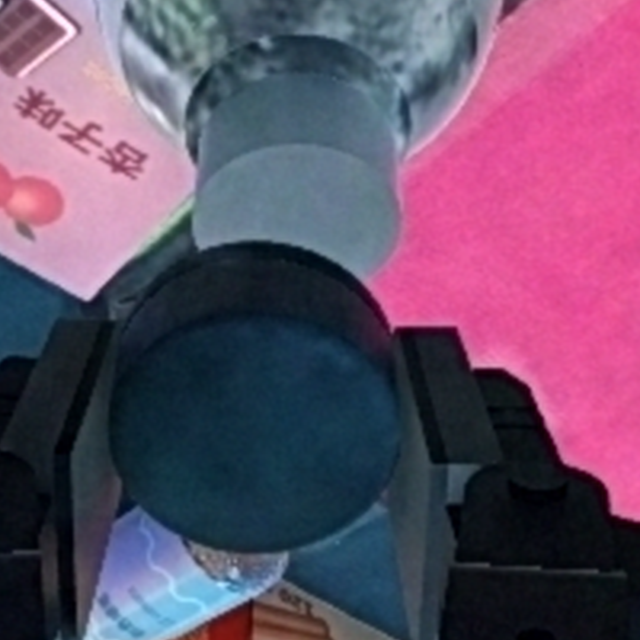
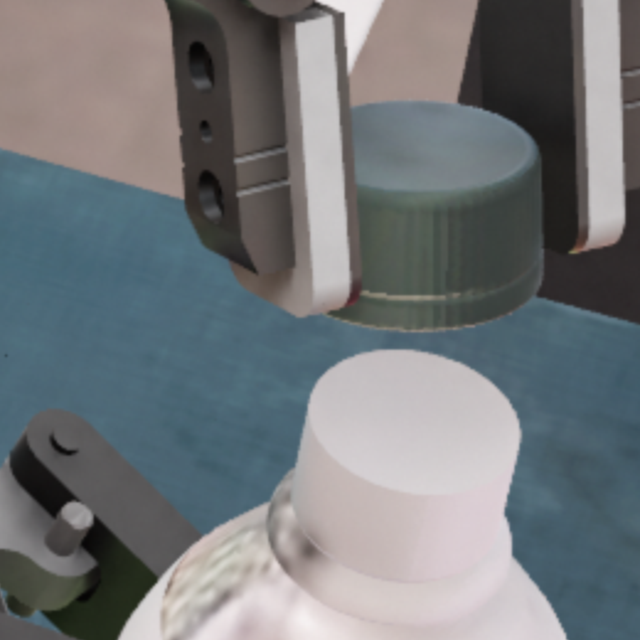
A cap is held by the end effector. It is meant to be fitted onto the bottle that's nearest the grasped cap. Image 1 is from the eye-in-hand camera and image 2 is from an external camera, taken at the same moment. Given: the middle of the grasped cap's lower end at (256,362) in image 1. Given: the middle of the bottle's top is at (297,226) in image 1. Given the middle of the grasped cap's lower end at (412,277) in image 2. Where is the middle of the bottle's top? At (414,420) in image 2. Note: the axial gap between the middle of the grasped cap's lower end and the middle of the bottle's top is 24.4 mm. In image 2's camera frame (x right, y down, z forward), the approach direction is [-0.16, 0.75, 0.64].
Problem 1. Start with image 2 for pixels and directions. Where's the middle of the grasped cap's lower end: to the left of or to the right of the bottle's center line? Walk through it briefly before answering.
Leading end at (412,277), bottle at (414,420)
Gap along the axis ≈ 24.4 mm
Pushed straight on, it lands at (381,425)
Its miss has a component of 31.5 px to the left
Scale that way ≈ 7.99 px/mm
Offset = 31.5 / 7.99 = 3.9 mm
Final answer: Left
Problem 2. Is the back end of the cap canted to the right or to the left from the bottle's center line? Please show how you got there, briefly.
Leading end at (412,277)
10 mm back along its center line: (413,203)
If it were straight, that would be at (425,214)
The difference has a component of 14.0 px to the left
At about 8.23 px/mm, that's 14.0 / 8.23 = 1.7 mm
Its back end leans asin(1.7 / 10) = 10° that way, so its leading end points to the right
Final answer: Left
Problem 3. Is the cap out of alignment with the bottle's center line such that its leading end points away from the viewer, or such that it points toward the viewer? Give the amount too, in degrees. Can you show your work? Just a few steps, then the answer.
Leading end at (412,277)
10 mm back along its center line: (413,203)
If it were straight, that would be at (425,214)
The difference has a component of 11.9 px away from the viewer
At about 5.13 px/mm, that's 11.9 / 5.13 = 2.3 mm
Its back end leans asin(2.3 / 10) = 13° that way, so its leading end points toward the viewer
Final answer: 13° toward
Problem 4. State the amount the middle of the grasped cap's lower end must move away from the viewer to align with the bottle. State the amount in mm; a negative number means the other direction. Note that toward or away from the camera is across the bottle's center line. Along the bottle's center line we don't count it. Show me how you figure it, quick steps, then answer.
Image 2: leading end at (412,277), bottle at (414,420)
Image 1: leading end at (256,362), bottle at (297,226)
Let g be the gap along the axis, d the offset away from image 2's camera, and s the offset to the right in image 2
s ≈ -3.9 mm
In image 2 it looks 17.1 mm out along the axis: 0.76 g + 0.65 d = 17.1
In image 1 it looks 15.7 mm out along the axis: 0.66 g - 0.59 d + 0.46 s = 15.7
Solving: g = 24.5 mm, d = -2.3 mm
Final answer: 2.3
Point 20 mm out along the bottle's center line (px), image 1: (296,339)
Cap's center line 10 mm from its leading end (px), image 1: (255,408)
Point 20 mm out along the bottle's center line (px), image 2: (440,299)
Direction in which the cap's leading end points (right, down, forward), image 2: [-0.02, 0.90, 0.44]
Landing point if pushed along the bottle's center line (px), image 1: (261,222)
